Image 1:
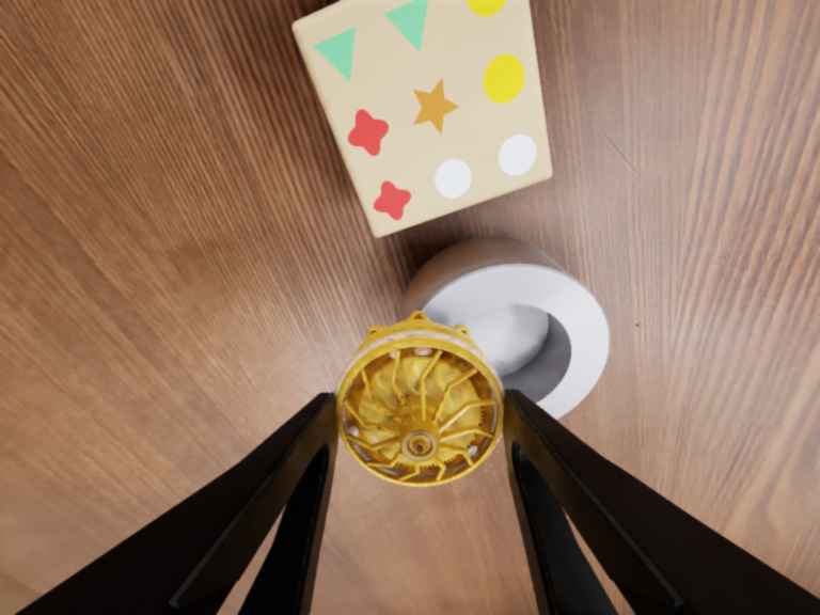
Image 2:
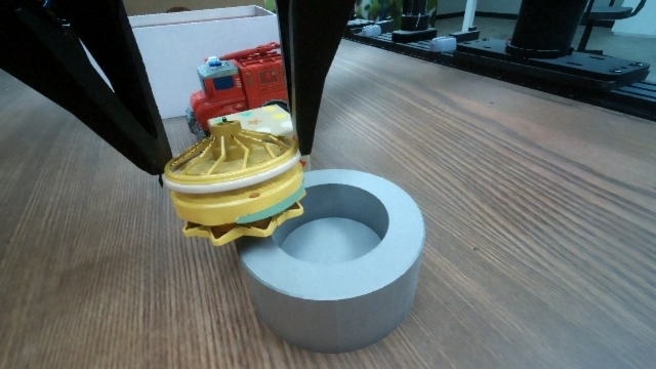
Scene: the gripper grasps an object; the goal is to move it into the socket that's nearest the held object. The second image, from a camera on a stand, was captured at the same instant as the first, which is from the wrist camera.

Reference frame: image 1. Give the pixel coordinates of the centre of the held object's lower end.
[418, 377]
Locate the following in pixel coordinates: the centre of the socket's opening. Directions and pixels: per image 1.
[503, 363]
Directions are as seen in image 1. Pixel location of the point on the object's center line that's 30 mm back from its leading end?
[419, 431]
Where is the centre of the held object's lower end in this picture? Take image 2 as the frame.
[247, 209]
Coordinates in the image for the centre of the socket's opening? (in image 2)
[329, 217]
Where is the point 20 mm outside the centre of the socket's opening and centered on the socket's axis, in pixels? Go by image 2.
[326, 179]
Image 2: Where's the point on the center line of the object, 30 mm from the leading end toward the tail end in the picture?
[229, 139]
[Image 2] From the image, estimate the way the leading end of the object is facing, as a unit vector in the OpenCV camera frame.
[0.11, 0.90, 0.41]
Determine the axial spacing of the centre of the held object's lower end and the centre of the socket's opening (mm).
10 mm
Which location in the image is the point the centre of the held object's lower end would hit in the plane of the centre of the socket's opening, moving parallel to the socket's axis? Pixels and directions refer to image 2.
[252, 227]
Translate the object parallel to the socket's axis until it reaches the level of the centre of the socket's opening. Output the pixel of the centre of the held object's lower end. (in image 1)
[417, 360]
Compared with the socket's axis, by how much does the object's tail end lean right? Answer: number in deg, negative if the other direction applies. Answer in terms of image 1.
1
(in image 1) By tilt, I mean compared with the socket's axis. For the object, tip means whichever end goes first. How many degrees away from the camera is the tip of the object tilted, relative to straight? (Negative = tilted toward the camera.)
11°
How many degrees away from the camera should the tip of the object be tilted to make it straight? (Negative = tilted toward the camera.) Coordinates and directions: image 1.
-11°
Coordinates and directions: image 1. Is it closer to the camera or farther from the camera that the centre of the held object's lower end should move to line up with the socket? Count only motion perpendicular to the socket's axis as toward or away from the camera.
farther
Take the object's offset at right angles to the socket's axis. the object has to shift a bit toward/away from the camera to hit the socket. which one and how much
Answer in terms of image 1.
away, 10 mm
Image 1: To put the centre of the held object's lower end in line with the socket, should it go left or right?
right
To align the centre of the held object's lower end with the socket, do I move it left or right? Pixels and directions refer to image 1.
right
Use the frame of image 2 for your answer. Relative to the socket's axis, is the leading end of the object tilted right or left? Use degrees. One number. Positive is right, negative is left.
1
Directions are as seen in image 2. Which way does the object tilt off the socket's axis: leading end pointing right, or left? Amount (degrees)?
right, 1°
